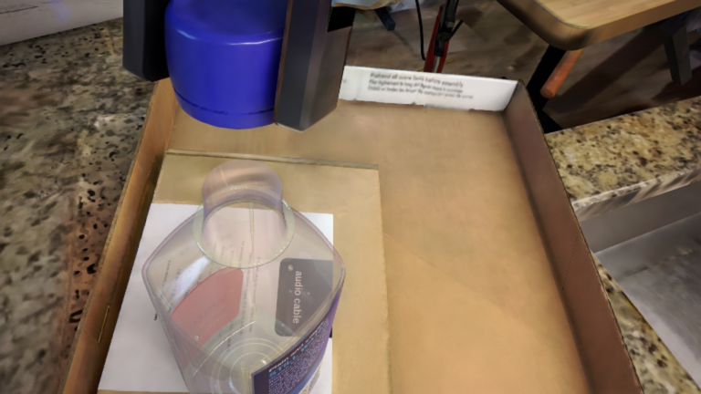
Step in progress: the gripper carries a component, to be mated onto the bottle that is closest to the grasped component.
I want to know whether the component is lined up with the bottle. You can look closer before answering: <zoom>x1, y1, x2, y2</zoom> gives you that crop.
<zoom>130, 0, 500, 370</zoom>
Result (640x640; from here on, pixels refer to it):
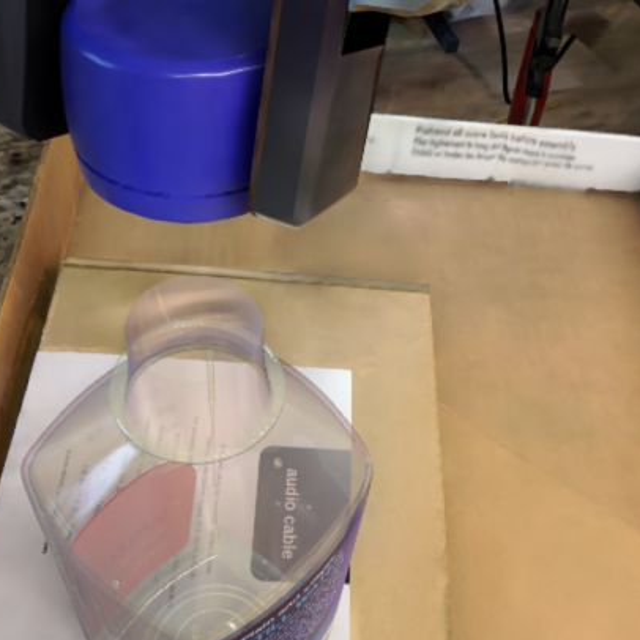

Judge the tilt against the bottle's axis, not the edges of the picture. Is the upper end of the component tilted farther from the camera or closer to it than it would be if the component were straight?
farther

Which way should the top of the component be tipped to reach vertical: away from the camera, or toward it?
toward

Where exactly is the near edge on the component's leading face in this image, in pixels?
(194, 227)

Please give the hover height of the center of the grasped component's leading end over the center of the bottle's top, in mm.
32.8 mm

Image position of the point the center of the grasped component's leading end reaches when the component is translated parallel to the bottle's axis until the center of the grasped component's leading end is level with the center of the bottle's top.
(197, 309)

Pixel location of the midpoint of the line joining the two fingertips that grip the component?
(182, 166)

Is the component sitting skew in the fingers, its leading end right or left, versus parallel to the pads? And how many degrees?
left, 1°

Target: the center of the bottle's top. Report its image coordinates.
(195, 325)

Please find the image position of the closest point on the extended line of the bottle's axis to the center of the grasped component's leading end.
(186, 178)

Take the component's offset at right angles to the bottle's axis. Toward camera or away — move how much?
3.4 mm toward the camera.

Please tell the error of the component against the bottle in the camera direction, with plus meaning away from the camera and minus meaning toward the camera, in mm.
+3.4 mm

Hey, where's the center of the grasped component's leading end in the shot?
(190, 161)

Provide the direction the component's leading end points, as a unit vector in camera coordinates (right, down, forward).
[-0.11, 0.71, 0.70]

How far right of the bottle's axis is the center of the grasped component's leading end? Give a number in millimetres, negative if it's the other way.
0.6
